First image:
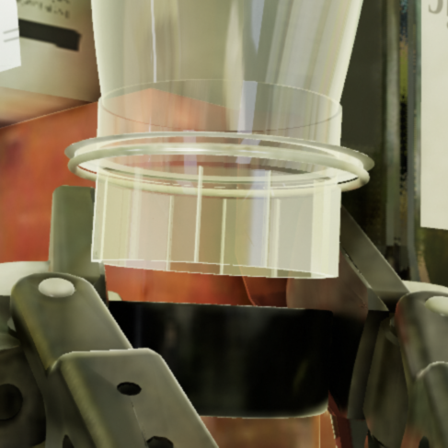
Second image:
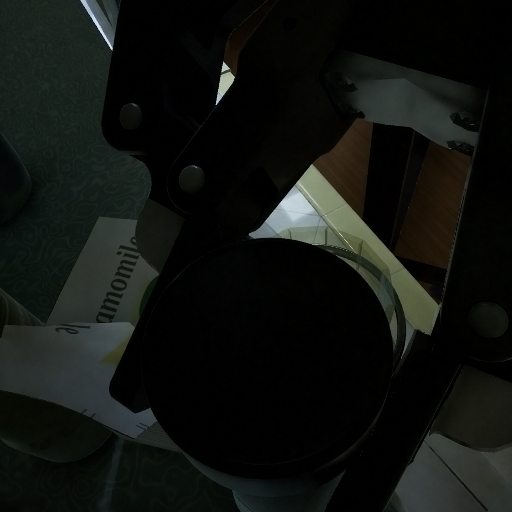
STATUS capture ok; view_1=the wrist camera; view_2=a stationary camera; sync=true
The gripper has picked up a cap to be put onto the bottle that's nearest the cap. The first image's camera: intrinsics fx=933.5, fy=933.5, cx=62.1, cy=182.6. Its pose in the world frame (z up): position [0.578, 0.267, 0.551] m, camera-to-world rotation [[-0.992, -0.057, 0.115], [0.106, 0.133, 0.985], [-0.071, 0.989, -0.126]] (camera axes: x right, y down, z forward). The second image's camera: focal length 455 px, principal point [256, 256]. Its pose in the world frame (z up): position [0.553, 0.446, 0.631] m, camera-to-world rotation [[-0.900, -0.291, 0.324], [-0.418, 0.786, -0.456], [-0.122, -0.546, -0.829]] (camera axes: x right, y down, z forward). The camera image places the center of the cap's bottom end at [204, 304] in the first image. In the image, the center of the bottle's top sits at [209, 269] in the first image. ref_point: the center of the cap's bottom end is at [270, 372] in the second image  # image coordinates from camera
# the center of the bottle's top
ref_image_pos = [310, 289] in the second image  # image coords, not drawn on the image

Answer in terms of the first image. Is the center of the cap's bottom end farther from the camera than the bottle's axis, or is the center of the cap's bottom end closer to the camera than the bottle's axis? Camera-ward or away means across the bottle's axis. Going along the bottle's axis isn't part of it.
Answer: Farther

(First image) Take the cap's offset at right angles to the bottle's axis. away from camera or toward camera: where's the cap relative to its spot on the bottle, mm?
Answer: away from camera, 21.3 mm

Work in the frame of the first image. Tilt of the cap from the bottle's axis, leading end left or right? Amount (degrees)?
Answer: Left, 1°

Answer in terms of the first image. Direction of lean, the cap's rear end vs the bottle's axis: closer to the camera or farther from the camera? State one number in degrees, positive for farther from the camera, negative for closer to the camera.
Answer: 0

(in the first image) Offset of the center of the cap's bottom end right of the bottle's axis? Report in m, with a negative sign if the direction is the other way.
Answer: -0.0005

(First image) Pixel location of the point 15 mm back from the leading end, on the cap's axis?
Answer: [201, 397]

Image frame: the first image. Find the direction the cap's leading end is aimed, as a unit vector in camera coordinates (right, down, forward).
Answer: [0.05, -0.99, 0.13]

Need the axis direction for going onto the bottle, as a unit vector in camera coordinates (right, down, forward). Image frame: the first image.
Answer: [0.07, -0.99, 0.13]

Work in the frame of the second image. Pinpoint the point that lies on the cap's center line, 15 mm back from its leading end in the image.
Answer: [263, 341]

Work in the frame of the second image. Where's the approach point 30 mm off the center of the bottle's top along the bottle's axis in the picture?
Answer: [306, 198]

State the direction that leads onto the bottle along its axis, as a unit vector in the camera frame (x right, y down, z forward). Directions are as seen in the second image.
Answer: [0.12, 0.55, 0.83]

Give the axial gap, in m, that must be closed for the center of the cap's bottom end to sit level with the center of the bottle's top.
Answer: 0.0049 m

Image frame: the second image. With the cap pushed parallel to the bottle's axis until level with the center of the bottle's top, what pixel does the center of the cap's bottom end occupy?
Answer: [273, 381]

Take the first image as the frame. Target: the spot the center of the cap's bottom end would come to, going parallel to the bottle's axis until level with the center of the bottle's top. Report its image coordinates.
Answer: [206, 275]

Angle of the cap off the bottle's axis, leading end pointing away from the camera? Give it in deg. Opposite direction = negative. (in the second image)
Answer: 0
